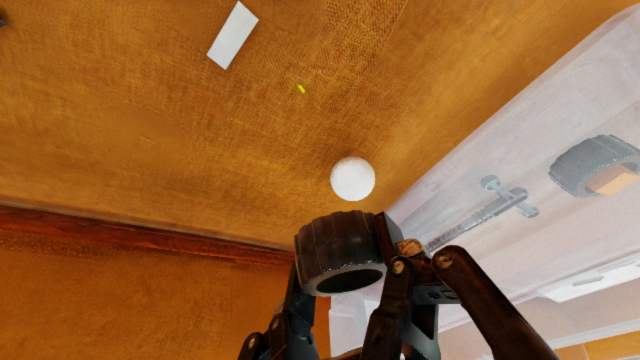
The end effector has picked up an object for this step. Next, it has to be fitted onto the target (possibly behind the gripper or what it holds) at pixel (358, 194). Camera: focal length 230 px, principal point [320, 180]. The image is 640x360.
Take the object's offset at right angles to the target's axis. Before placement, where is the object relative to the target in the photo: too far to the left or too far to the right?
It's too far to the left.
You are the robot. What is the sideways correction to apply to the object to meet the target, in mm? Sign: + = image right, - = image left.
+22.3 mm
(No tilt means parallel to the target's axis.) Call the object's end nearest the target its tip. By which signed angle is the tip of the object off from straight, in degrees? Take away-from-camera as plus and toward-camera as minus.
-8°
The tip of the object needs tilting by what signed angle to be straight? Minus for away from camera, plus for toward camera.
-8°
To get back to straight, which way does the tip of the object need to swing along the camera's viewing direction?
Away from the camera
